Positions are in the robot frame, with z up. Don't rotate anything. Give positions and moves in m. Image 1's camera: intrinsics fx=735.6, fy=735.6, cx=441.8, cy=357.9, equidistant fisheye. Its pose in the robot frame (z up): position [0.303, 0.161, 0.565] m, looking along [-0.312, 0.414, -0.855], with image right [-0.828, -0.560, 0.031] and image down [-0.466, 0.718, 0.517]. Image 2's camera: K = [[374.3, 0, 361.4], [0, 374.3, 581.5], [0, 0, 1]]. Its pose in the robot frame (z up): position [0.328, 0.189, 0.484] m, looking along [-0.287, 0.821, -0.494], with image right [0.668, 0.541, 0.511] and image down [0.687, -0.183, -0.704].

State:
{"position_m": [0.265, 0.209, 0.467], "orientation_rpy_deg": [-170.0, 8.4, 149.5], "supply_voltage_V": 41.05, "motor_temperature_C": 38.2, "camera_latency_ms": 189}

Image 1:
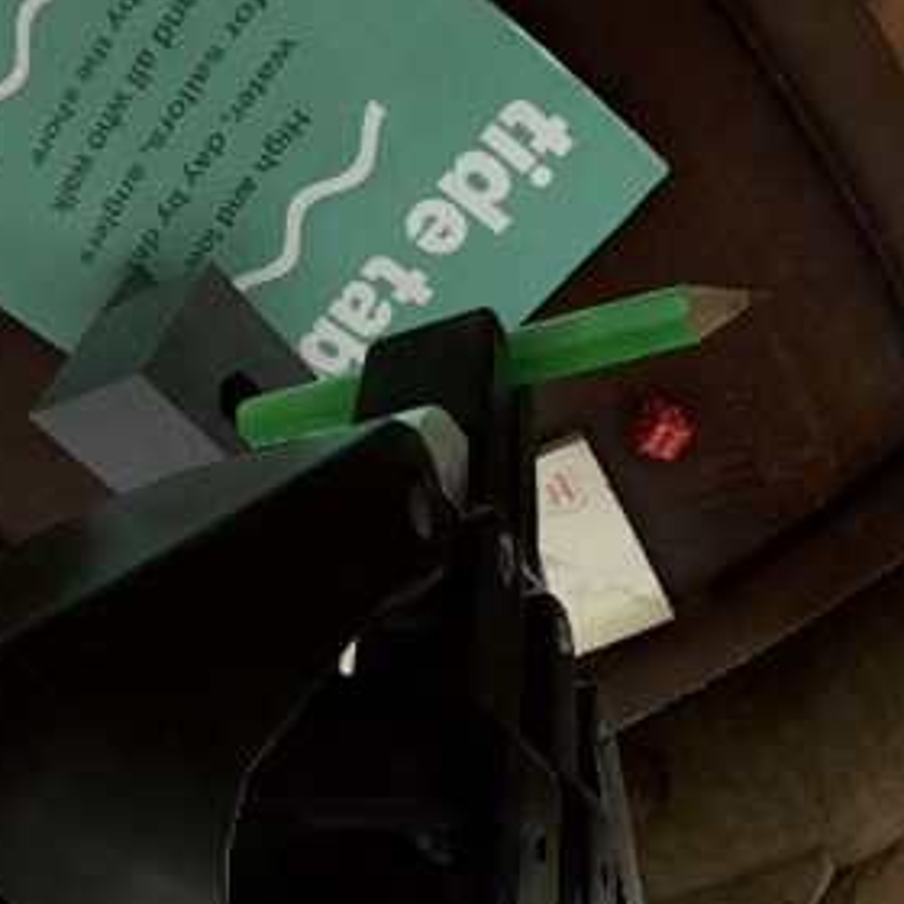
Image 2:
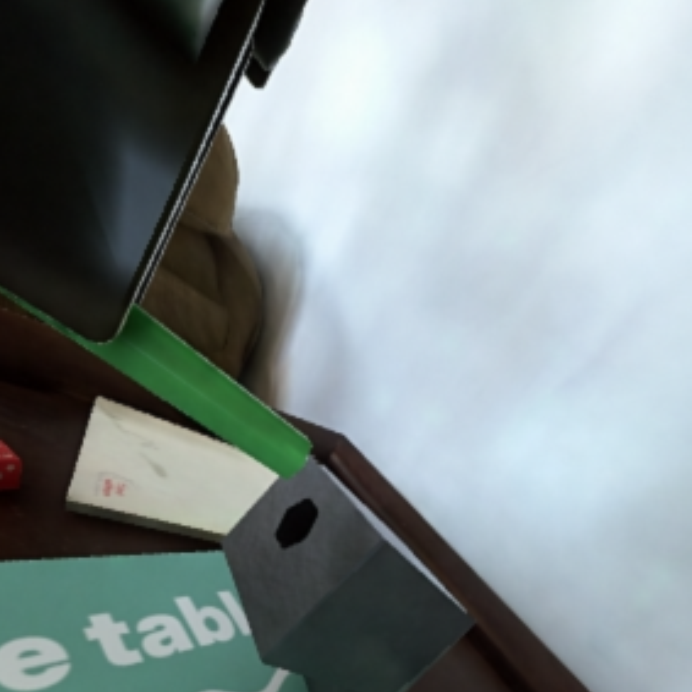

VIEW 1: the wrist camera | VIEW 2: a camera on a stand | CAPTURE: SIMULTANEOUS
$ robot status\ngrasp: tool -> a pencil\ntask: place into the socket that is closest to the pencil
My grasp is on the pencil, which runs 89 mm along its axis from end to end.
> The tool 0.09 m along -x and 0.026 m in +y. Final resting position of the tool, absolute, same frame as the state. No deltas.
[0.175, 0.235, 0.467]

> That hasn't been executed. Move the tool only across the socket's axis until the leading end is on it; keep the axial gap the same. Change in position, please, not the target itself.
[-0.003, -0.003, -0.010]
